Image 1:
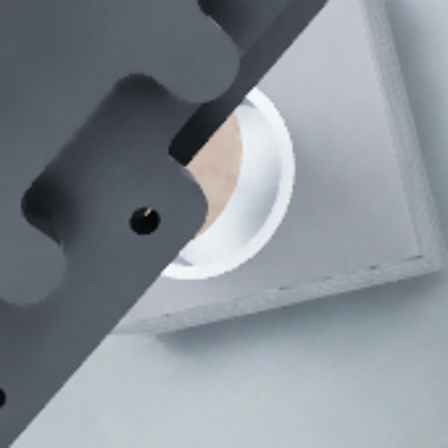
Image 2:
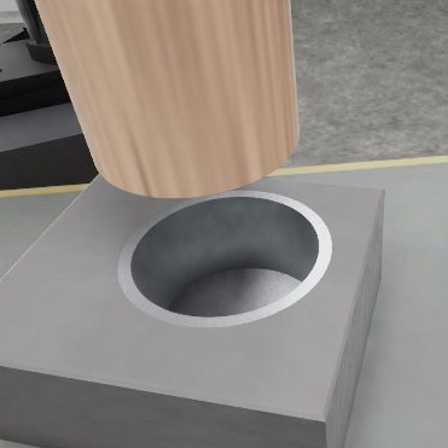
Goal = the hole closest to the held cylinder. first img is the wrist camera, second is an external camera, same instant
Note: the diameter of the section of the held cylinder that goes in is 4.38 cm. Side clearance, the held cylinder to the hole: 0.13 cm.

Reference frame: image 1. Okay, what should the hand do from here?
Move the held cylinder 3 mm away from the camera. Then guide it straight in.
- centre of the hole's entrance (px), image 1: (192, 173)
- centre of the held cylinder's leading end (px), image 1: (151, 157)
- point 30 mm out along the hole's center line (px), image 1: (140, 152)
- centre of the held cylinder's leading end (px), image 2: (198, 140)
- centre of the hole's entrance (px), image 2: (225, 249)
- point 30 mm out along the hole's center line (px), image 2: (203, 140)
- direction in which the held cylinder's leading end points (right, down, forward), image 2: [0.04, 0.71, 0.70]
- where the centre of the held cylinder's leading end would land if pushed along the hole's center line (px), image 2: (220, 244)
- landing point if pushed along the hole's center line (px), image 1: (201, 177)
